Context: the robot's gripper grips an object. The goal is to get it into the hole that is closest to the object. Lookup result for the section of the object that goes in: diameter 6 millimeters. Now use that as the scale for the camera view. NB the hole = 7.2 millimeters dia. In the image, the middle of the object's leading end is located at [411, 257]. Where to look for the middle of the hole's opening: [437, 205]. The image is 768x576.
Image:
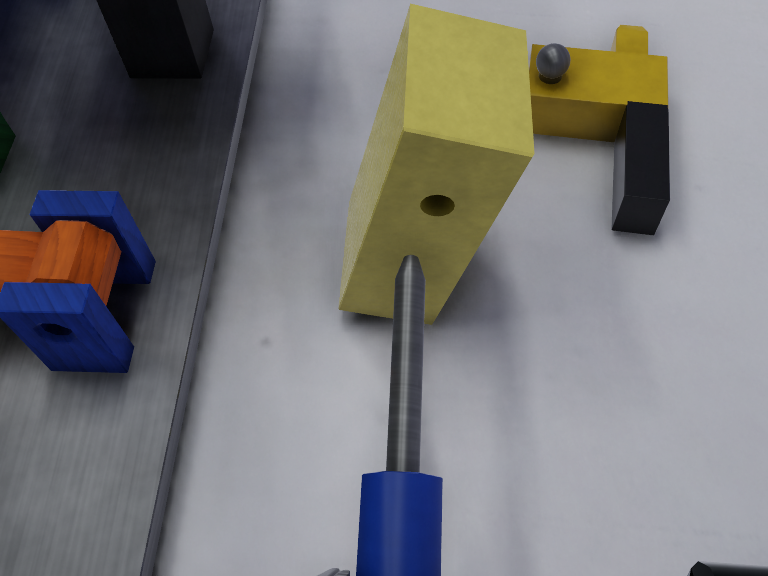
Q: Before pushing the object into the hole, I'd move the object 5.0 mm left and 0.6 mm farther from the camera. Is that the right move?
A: No. That move goes the wrong way. Tilt the object's tail end 9° closer to the camera, pivoting on its leading end. Shift the object 5.0 mm right and 0.6 mm farther from the camera. Then push it straight in.
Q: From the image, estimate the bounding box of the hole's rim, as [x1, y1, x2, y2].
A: [420, 194, 454, 216]
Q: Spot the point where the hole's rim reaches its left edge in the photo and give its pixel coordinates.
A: [419, 205]
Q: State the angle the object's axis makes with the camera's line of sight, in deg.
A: 65
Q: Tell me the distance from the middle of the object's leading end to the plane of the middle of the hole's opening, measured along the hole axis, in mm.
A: 13.6
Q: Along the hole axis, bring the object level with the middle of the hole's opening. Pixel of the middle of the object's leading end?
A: [413, 203]
